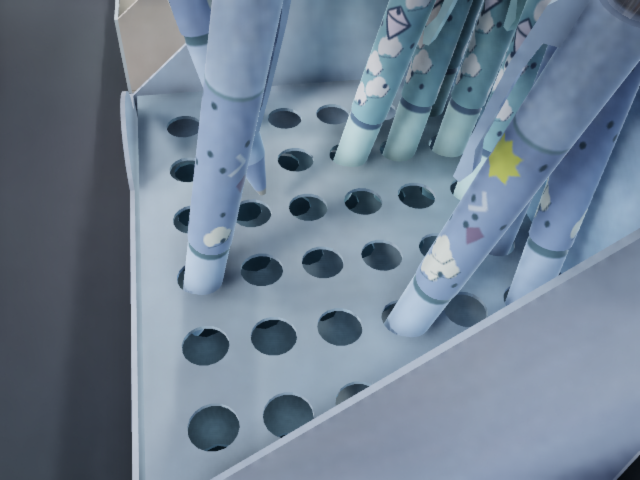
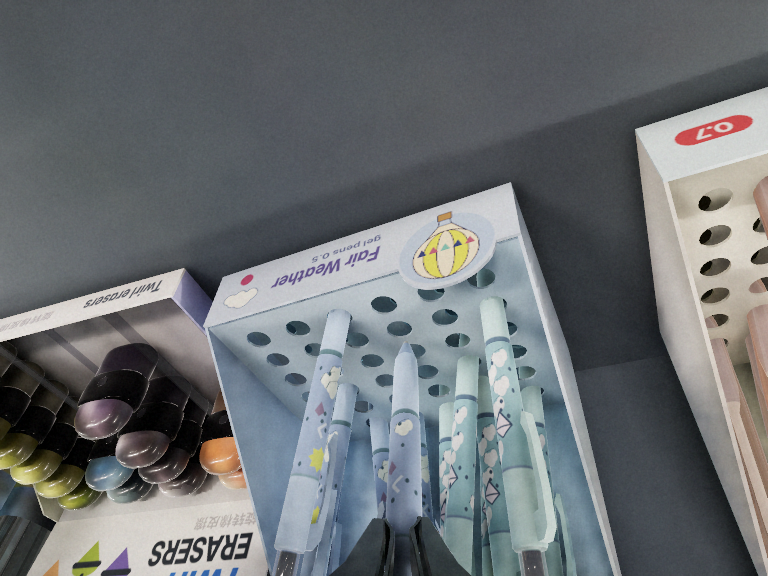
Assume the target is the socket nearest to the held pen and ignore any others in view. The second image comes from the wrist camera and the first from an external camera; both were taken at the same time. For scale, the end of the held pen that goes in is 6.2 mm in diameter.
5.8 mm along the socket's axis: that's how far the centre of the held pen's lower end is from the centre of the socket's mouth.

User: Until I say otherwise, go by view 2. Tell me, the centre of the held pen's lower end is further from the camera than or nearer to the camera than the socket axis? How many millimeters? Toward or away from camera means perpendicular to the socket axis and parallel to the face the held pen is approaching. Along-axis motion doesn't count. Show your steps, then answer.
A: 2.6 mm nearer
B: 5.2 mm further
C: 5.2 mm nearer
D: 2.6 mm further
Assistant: View 2: leading end at (406, 343), socket at (399, 329)
View 1: leading end at (262, 193), socket at (251, 213)
Let g be the gap along the axis, d the offset away from view 2's camera, and s the offset to the right in view 2
s ≈ 3.3 mm
In view 2 it looks 6.0 mm out along the axis: 0.75 g + 0.66 d - 0.01 s = 6.0
In view 1 it looks 3.5 mm across the axis (right is positive): 0.95 d + 0.32 s = 3.5
Solving: g = 5.8 mm, d = 2.6 mm
Final answer: D

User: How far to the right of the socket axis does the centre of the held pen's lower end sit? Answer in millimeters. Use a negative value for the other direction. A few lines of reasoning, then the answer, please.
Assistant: Leading end at (406, 343), socket at (399, 329)
Gap along the axis ≈ 5.8 mm
Pushed straight in, it lands at (406, 333)
Its miss has a component of 7.1 px to the right
Scale that way ≈ 2.17 px/mm
Offset = 7.1 / 2.17 = 3.3 mm
Final answer: 3.3

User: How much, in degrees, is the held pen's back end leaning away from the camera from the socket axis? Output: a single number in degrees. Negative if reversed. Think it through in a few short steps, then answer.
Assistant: If it were straight, the held pen would be seen about 50° from end-on
It's seen about 34° from end-on
Its back end leans 50 - 34 = 16° nearer to the camera, so its leading end points further from the camera
Final answer: -16

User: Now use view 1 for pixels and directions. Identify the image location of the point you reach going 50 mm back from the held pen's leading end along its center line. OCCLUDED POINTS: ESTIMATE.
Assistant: (205, 35)

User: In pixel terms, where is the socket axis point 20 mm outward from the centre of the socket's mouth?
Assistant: (249, 160)

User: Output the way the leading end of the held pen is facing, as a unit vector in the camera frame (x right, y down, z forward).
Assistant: [0.22, 0.72, 0.66]

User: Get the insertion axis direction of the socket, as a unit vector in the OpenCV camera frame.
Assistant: [-0.04, 0.69, 0.72]

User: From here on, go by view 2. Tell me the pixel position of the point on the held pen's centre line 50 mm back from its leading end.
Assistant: (405, 419)

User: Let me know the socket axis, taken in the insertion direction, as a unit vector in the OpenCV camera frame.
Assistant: [0.05, -0.69, 0.72]

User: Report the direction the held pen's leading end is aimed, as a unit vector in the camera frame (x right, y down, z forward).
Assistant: [0.05, -0.48, 0.88]

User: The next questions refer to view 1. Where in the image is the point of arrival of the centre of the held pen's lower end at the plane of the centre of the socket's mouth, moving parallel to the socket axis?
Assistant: (262, 207)

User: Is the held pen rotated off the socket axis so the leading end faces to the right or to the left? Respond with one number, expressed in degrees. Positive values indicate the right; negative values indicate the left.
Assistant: 15
